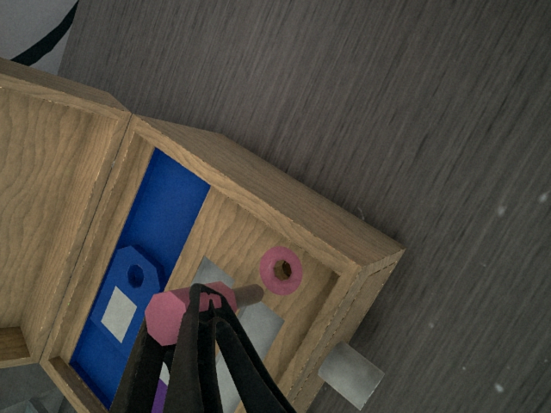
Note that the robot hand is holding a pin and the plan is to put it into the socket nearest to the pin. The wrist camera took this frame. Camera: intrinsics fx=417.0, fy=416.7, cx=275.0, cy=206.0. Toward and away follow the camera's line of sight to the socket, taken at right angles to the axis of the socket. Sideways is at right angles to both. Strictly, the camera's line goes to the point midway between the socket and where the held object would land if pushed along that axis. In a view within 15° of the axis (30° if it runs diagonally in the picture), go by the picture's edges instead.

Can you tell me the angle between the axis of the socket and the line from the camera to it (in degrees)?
30°
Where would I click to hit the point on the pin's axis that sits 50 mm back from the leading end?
(186,312)
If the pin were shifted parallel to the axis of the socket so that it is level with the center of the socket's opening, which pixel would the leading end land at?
(276,286)
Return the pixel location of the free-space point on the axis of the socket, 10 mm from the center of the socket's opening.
(269,274)
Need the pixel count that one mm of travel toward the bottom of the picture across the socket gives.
2.3
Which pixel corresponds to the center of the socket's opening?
(280,270)
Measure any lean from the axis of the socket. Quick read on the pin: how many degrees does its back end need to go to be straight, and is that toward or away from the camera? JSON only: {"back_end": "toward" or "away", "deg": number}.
{"back_end": "away", "deg": 6}
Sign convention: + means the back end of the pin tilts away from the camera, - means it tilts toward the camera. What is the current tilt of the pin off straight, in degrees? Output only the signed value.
-6
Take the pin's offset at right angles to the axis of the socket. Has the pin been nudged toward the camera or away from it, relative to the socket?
Away from it
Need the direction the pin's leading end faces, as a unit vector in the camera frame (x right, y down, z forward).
[0.41, 0.06, 0.91]
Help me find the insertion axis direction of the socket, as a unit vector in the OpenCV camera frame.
[0.49, -0.01, 0.87]
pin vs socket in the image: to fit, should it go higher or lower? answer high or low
high
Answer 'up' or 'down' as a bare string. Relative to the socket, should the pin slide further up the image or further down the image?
up
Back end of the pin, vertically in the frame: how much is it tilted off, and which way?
2°, up
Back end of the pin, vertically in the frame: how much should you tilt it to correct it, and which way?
2°, down
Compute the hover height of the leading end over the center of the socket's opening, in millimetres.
14.7 mm
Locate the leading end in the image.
(258,292)
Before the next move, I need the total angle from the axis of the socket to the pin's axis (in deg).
7°
